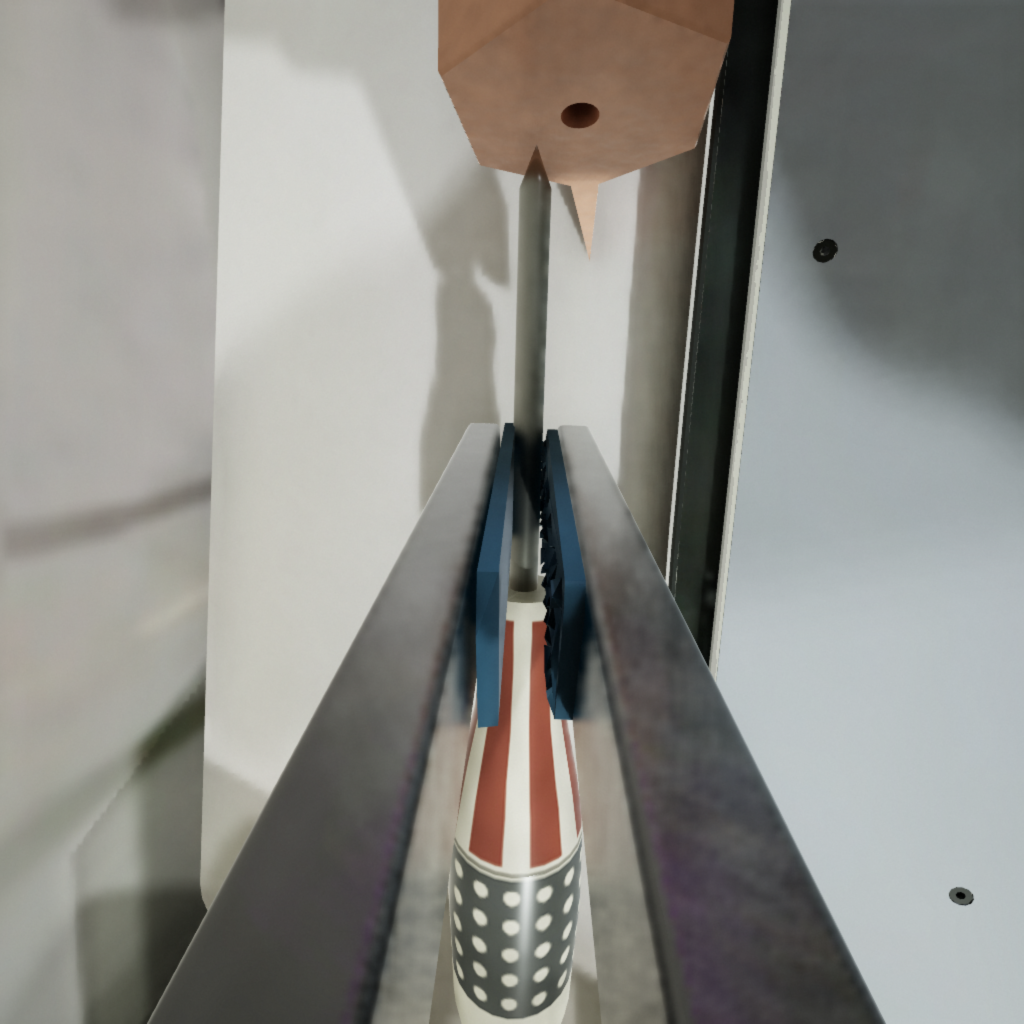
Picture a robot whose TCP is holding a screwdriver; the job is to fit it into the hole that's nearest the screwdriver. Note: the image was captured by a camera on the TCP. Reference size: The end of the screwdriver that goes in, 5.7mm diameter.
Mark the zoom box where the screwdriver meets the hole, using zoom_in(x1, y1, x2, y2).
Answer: zoom_in(370, 80, 670, 380)
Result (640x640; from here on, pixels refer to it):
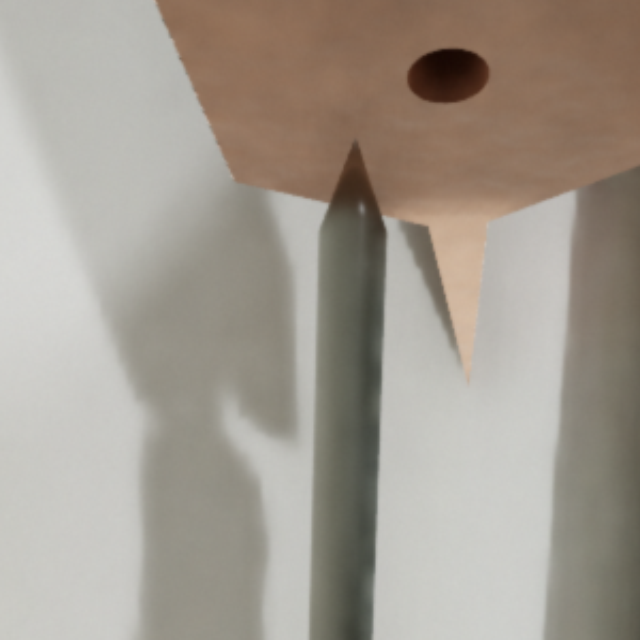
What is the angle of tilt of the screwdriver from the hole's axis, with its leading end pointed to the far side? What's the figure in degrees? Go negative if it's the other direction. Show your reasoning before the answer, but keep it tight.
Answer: Leading end at (355, 136)
30 mm back along its center line: (341, 533)
If it were straight, that would be at (342, 531)
The difference has a component of 2.8 px to the far side
At about 2.77 px/mm, that's 2.8 / 2.77 = 1.0 mm
Its back end leans asin(1.0 / 30) = 2° that way, so its leading end points to the near side
Answer: -2
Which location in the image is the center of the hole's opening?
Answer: (448, 76)
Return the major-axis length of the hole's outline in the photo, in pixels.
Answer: 83
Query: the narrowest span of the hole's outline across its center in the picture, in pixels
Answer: 54
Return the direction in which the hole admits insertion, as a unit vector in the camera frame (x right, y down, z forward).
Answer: [0.03, -0.99, -0.15]
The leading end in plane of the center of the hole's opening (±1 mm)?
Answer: No
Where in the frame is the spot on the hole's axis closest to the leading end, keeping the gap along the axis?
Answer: (445, 137)
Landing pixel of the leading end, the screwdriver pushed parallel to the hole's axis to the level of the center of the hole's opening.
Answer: (357, 76)
